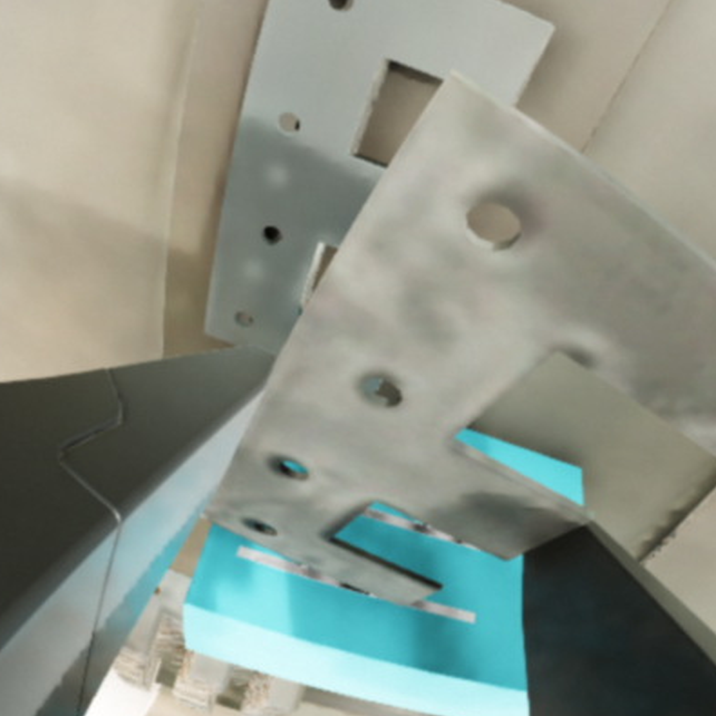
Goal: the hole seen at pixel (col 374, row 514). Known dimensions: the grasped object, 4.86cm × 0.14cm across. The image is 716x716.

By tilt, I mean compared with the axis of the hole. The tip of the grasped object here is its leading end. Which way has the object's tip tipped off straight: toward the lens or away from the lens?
Away from the lens, by 5°.
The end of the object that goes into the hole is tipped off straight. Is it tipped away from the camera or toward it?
away
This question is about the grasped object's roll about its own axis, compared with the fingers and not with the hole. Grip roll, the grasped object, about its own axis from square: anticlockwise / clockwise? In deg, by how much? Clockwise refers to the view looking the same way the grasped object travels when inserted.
clockwise, 1°
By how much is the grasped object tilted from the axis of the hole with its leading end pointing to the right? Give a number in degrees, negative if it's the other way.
-11
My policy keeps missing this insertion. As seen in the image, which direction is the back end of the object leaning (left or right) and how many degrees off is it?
Right, 11 degrees
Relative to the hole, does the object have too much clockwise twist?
Yes.
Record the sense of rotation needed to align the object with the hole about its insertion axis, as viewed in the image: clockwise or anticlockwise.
anticlockwise
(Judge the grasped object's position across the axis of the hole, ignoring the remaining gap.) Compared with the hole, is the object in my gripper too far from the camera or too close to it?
It's too close to the camera.
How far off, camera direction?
25.2 mm too close to the camera.
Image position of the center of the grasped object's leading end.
(304, 562)
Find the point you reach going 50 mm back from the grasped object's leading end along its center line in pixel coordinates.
(410, 476)
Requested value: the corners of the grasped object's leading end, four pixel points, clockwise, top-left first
(201, 511), (403, 601), (402, 607), (199, 516)
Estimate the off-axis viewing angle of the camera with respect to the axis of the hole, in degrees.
33°
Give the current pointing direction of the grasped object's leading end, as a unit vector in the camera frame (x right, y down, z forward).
[-0.49, 0.43, 0.76]
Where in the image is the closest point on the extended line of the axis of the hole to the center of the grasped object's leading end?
(384, 496)
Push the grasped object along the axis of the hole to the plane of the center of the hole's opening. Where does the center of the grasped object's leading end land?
(297, 578)
